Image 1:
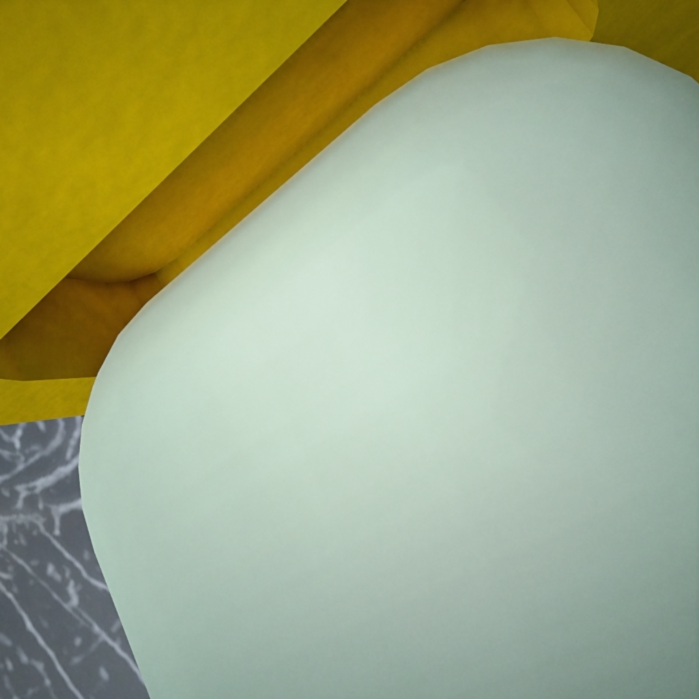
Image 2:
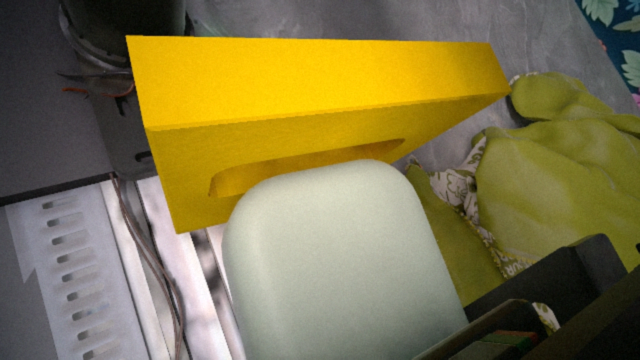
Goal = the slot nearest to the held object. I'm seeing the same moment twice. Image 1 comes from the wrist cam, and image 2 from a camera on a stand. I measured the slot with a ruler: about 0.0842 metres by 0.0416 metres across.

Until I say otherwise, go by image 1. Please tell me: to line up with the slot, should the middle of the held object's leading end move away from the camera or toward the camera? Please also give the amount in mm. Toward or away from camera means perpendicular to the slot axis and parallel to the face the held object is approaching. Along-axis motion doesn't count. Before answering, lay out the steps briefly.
Image 1: leading end at (316,229), slot at (288,210)
Image 2: leading end at (308,176), slot at (310,168)
Let g be the gap along the axis, d the offset away from image 1's camera, and s the offset to the right in image 1
s ≈ 1.8 mm
In image 1 it looks 4.0 mm out along the axis: 0.89 g + 0.45 d - 0.01 s = 4.0
In image 2 it looks -1.9 mm across the axis (right is positive): -0.73 d + 0.68 s = -1.9
Solving: g = 2.4 mm, d = 4.3 mm
=> 4.3 mm toward
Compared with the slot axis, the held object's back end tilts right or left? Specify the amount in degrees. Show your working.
Leading end at (316,229)
50 mm back along its center line: (512,585)
If it were straight, that would be at (515,581)
The difference has a component of 4.7 px left
At about 8.78 px/mm, that's 4.7 / 8.78 = 0.5 mm
Its back end leans asin(0.5 / 50) = 1° that way, so its leading end points right
=> 1° left
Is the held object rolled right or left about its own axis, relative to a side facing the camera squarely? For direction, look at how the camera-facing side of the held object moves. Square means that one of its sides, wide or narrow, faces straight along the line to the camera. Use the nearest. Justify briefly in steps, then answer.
Across its leading end, its midline runs from (188,332) to (478,99)
Square to the camera, that would run from (150,323) to (486,133)
So it's rolled about 21° left
=> Left
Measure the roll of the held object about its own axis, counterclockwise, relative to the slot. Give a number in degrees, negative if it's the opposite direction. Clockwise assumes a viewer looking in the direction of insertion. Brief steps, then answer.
Across its leading end, its midline runs from (188,332) to (478,99)
Matched to the slot, that would run from (188,332) to (478,99)
So it's rolled about 0°
=> 0
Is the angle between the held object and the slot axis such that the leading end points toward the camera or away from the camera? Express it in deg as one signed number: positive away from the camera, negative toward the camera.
1
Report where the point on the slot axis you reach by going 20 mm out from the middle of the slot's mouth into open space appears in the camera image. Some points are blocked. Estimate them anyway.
(363,343)
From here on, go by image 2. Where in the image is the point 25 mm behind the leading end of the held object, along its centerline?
(326,230)
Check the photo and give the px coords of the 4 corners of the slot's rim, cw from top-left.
(213,169), (414,135), (365,167), (206,200)
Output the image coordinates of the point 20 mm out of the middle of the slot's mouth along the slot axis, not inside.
(324,212)
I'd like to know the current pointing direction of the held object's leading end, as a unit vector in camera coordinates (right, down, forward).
[-0.30, -0.93, 0.21]
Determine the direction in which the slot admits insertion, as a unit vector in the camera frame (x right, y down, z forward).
[-0.30, -0.94, 0.19]
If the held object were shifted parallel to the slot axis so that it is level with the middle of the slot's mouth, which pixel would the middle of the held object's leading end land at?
(307,171)
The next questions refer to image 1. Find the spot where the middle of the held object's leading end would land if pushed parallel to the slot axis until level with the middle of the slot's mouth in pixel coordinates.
(308,216)
